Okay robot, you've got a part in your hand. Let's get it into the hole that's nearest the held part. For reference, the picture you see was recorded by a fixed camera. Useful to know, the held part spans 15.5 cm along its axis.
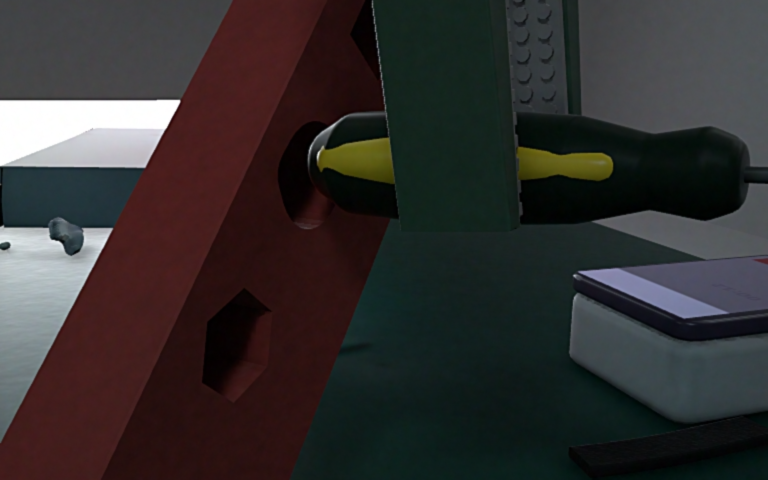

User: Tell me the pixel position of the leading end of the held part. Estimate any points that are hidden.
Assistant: (321, 162)

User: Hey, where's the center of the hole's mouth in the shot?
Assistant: (313, 175)

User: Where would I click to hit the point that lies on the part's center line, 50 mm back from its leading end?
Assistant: (517, 168)

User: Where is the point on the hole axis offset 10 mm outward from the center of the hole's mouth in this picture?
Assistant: (349, 179)

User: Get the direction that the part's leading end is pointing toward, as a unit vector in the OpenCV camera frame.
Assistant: [-0.83, -0.07, 0.55]

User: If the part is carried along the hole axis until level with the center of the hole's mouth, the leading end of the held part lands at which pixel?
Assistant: (313, 161)

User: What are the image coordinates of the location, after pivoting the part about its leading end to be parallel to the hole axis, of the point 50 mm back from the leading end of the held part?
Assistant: (523, 183)

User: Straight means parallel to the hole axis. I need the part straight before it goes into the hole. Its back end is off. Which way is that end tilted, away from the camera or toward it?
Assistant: Toward the camera.

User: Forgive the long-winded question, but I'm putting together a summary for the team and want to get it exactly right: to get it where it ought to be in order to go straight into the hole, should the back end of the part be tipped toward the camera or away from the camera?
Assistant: Away

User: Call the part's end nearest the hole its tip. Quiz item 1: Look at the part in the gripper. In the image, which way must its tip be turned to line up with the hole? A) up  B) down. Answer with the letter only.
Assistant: A

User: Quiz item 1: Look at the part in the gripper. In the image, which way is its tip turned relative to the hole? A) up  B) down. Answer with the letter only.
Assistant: B

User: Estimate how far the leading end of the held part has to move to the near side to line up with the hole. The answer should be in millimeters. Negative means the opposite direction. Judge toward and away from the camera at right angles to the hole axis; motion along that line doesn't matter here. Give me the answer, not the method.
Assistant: -0.6
